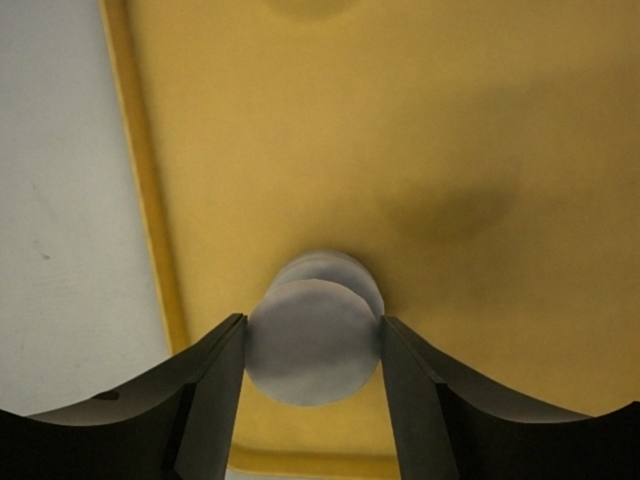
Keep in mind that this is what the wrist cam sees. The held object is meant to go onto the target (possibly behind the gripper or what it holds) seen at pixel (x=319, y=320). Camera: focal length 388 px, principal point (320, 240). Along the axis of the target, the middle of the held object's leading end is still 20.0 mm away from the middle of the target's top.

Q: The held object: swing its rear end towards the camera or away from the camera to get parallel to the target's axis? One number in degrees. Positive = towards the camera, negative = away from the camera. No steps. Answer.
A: 4
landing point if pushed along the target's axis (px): (319, 319)
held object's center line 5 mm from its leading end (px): (312, 349)
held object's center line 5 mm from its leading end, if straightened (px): (309, 348)
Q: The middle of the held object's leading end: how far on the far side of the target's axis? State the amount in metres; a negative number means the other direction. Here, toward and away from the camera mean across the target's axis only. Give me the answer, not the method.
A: 0.000
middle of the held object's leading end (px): (311, 341)
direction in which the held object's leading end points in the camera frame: [-0.06, -0.37, 0.93]
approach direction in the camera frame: [0.15, -0.24, 0.96]
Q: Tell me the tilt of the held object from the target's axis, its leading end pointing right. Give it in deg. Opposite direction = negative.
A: -14
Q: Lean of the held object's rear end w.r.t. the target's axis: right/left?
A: right
